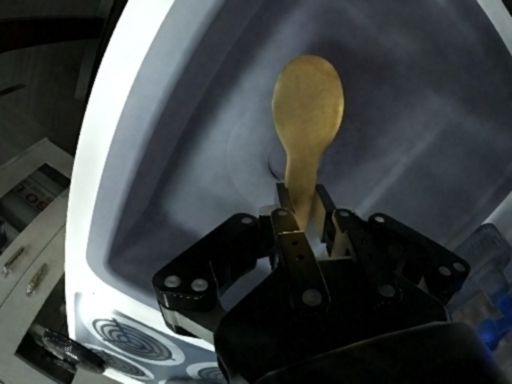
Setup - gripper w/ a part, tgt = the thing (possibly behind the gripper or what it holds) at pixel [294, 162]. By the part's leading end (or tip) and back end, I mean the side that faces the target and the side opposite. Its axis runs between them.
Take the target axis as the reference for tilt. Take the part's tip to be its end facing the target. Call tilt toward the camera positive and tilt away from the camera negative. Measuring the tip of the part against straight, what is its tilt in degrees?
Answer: -1.9°
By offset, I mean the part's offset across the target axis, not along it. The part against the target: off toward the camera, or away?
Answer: away
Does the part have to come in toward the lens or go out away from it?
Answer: in
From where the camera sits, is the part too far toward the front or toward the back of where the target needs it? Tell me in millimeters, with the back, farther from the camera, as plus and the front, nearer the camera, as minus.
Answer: +7 mm
